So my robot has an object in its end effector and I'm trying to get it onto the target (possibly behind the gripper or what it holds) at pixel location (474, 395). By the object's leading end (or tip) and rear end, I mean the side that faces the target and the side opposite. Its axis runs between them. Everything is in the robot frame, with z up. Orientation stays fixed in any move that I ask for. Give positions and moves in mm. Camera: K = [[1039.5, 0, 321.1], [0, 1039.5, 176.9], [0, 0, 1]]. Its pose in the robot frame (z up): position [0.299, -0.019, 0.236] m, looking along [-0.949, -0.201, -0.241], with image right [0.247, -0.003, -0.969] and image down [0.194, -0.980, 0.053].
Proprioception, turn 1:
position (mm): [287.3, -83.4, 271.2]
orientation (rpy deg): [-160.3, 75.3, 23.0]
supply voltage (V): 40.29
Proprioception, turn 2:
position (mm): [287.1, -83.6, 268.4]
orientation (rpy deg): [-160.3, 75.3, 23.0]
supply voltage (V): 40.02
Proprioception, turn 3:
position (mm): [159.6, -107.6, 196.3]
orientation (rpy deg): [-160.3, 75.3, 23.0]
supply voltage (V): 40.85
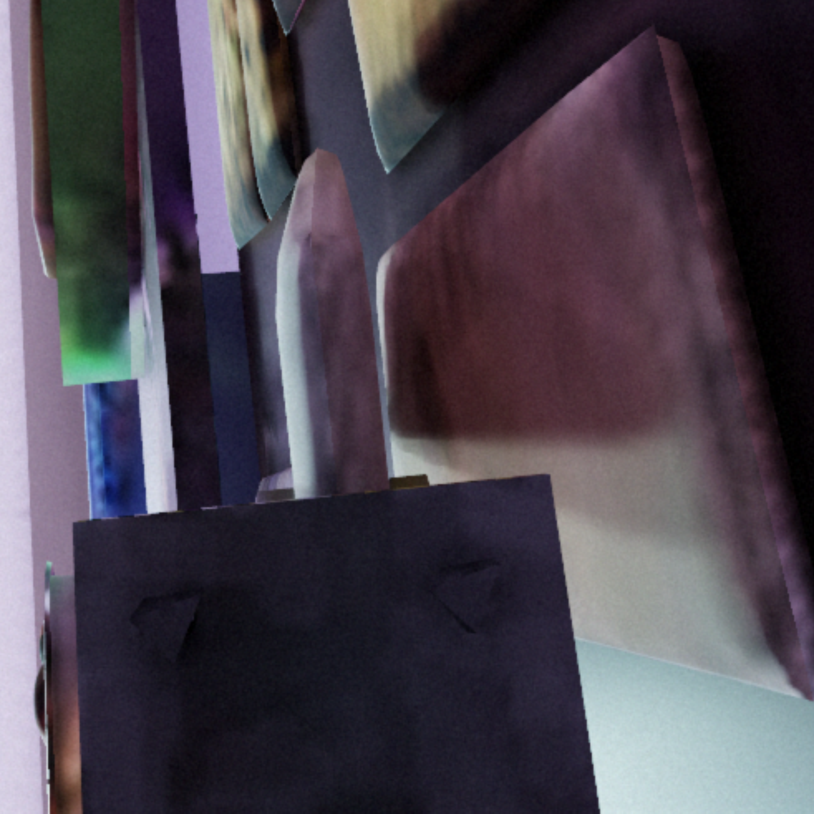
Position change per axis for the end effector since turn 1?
[-127.7, -24.2, -74.9]
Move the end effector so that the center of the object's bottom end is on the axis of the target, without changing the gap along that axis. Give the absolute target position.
[152.4, -111.6, 196.3]
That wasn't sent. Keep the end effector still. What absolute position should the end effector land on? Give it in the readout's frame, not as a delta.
[159.6, -107.6, 196.3]
